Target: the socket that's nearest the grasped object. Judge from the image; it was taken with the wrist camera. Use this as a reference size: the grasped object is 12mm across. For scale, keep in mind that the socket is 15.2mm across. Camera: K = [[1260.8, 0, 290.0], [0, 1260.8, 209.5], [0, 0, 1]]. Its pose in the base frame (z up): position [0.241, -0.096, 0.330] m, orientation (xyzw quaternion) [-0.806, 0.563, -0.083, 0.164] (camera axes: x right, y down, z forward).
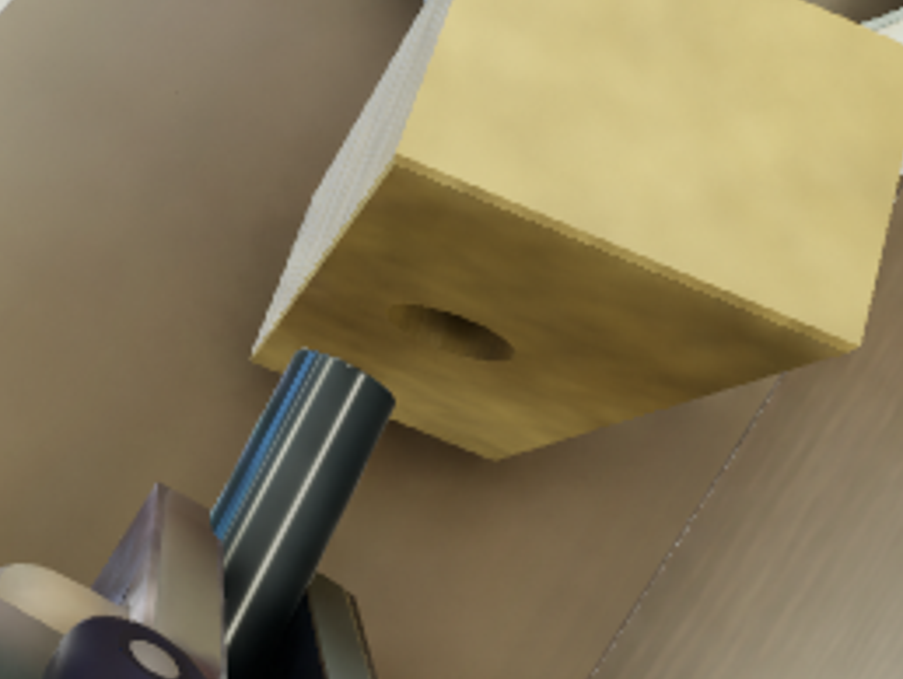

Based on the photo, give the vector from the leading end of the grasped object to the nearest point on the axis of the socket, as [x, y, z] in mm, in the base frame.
[0.0, -8.7, -5.9]

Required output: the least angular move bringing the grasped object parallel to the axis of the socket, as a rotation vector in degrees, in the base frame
[0, -2, 6]

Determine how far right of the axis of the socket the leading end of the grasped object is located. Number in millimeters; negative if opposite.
-9.1

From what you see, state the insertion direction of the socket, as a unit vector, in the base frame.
[1.00, 0.00, 0.00]

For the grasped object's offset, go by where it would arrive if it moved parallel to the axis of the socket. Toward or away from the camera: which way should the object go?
Away from the camera

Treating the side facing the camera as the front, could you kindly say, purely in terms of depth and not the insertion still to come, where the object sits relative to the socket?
In front of it

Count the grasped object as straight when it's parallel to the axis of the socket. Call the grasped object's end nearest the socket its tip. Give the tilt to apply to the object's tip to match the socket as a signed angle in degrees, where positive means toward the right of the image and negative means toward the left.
-6°

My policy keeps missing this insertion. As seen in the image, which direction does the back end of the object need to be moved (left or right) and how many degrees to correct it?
Right, 6 degrees

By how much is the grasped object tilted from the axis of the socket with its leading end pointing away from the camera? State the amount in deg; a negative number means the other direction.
2

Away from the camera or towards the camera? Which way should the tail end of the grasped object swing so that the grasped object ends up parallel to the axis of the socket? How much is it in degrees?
2 degrees away

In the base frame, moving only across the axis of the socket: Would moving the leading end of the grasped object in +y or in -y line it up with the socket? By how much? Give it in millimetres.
8.7 mm -y

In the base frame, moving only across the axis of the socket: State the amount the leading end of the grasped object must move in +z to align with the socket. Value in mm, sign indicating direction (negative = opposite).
-5.9
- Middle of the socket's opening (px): [449, 333]
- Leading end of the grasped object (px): [345, 377]
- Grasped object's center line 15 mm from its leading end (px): [281, 505]
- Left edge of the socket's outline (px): [385, 310]
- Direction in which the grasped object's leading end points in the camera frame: [0.45, -0.83, 0.34]
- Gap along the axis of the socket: 10.0 mm
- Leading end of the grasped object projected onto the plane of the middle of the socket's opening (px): [376, 292]
